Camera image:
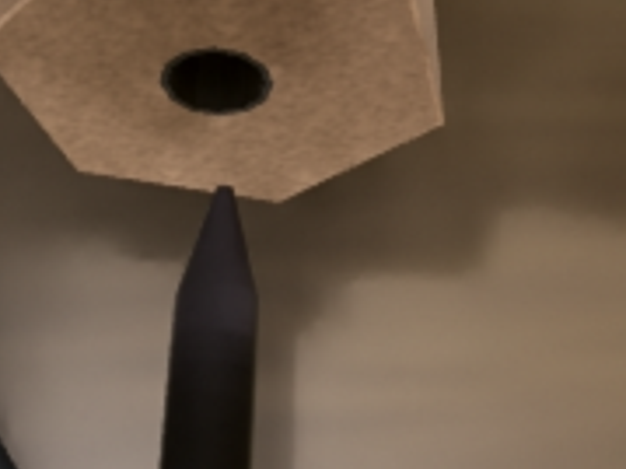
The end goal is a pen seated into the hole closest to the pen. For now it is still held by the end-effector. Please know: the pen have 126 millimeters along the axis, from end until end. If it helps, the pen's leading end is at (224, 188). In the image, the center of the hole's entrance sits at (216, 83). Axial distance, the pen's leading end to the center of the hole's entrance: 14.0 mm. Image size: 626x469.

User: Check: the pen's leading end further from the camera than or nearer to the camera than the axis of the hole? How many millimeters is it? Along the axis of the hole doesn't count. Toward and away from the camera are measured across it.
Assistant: Further, 0.2 mm
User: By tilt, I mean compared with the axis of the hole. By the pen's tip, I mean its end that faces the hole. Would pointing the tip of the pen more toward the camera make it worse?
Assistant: Yes
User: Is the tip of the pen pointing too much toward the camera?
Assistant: Yes
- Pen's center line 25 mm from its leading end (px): (208, 417)
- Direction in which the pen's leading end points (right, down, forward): [0.07, -0.97, 0.24]
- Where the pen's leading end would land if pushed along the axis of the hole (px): (231, 85)
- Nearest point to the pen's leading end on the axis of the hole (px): (209, 186)
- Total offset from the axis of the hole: 1.7 mm
